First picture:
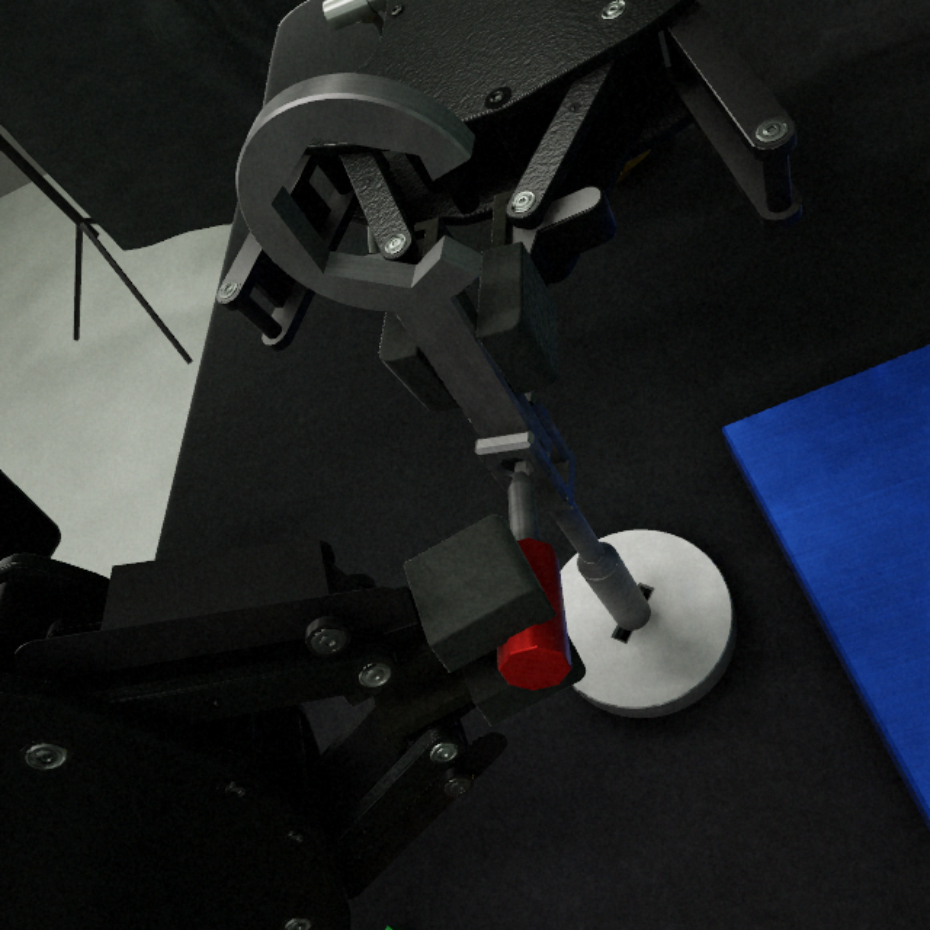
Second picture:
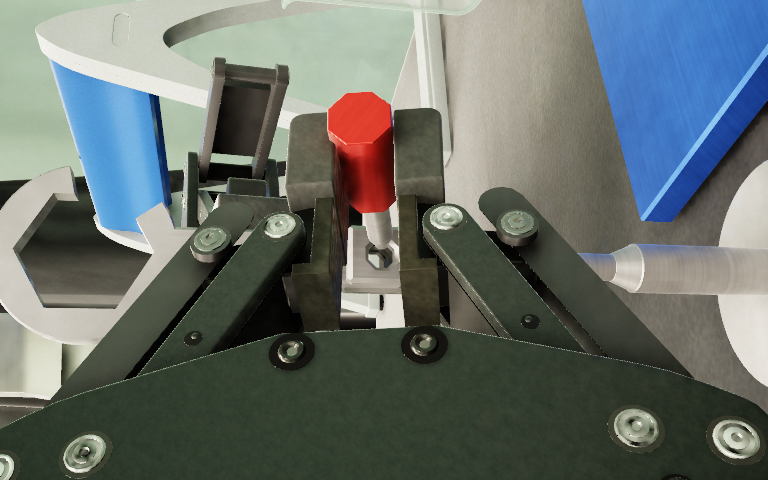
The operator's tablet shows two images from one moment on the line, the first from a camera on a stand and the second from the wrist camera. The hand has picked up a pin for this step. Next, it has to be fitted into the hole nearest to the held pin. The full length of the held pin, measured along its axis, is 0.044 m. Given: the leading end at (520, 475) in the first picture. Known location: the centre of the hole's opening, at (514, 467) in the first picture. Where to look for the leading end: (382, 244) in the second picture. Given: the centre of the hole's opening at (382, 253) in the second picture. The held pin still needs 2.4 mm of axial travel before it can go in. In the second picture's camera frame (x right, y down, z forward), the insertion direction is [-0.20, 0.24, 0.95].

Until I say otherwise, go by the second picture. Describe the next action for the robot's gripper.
Tilt the pin's tail end 16° right and 13° down in the image, pivoting on its leading end. Move the pin 0.15 cm down in the image. Then slide it straight in.
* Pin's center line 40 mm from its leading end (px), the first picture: (533, 649)
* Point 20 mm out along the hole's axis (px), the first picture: (505, 562)
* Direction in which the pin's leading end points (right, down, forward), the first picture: [0.01, -0.64, 0.77]
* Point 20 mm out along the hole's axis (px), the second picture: (403, 229)
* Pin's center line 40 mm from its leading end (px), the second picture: (361, 130)
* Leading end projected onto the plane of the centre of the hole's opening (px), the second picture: (379, 246)
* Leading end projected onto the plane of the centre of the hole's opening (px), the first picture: (521, 465)
